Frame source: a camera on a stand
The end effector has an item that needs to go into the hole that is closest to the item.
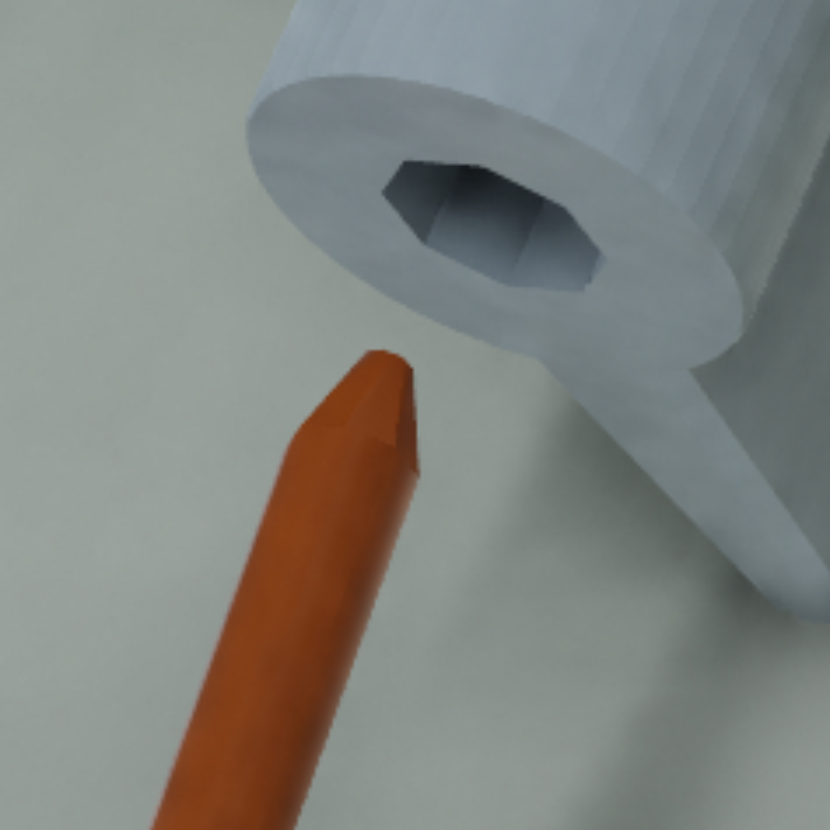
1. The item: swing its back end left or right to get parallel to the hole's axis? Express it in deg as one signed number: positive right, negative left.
-4

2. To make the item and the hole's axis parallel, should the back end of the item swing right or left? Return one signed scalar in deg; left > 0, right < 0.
4

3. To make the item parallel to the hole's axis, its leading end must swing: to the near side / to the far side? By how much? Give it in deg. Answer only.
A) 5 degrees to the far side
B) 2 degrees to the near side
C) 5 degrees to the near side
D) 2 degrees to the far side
C

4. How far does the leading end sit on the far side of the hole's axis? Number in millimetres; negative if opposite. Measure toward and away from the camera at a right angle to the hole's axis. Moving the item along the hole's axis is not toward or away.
-3

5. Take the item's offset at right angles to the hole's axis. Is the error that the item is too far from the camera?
No

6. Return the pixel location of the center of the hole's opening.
(494, 226)

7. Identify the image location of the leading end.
(387, 364)

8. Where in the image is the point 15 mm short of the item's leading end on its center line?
(298, 614)

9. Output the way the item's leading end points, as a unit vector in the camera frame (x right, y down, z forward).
[0.30, -0.82, 0.48]

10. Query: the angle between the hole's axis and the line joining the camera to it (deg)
65

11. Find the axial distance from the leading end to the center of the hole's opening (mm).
11

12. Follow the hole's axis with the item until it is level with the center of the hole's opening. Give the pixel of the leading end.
(466, 186)

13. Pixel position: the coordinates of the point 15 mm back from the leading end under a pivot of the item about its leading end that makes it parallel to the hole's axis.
(275, 616)

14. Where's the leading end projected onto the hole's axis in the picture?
(415, 403)
